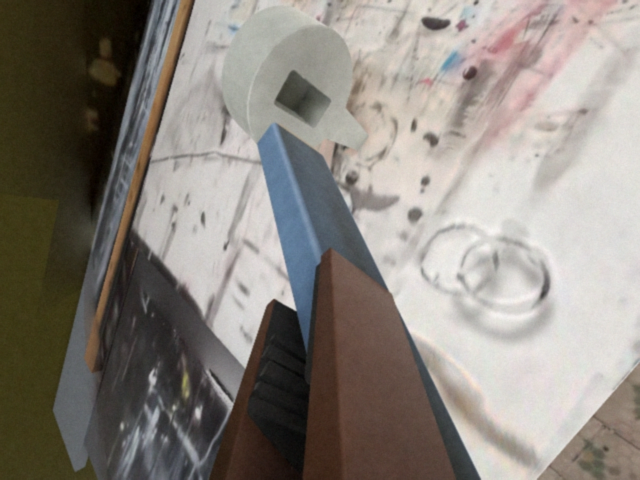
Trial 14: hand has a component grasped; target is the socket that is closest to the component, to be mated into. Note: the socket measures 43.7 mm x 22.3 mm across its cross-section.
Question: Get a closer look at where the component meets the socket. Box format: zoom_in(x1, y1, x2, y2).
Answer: zoom_in(90, 0, 470, 380)
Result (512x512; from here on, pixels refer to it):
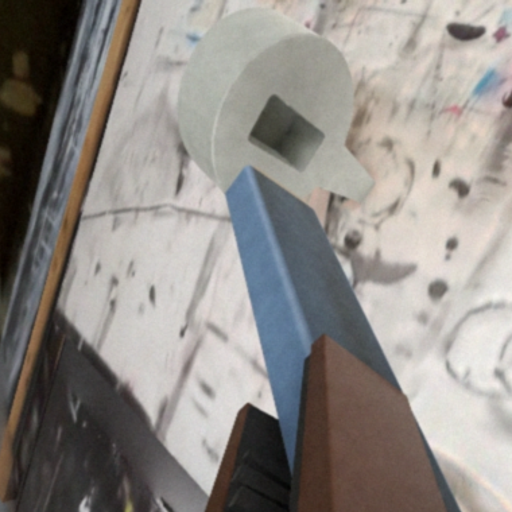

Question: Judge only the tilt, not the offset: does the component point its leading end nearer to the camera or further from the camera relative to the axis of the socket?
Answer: further

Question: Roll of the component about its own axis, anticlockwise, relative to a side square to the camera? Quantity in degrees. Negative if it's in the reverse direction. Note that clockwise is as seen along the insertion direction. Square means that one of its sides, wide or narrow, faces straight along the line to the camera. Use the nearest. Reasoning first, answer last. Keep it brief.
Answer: Across its leading end, its midline runs from [259, 211] to [281, 183]
Square to the camera, that would run from [253, 204] to [286, 191]
So it's rolled about 33° anticlockwise
Answer: 33

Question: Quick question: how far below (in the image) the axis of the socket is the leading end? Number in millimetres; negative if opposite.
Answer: 25.4

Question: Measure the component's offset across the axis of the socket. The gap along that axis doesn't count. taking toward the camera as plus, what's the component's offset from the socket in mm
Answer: +16.3 mm

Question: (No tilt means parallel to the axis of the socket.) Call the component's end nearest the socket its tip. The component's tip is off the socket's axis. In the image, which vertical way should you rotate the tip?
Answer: Down

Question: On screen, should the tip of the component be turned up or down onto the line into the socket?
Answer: down
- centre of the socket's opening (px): [289, 137]
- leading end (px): [269, 197]
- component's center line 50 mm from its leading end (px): [298, 275]
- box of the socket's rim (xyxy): [246, 91, 326, 173]
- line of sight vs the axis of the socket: 46 degrees
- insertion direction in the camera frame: [-0.61, -0.68, 0.41]
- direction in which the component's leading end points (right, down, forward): [-0.27, -0.75, 0.61]
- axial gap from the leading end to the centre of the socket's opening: 27.1 mm
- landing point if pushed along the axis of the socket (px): [236, 165]
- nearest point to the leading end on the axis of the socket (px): [324, 166]
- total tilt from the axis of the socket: 23 degrees
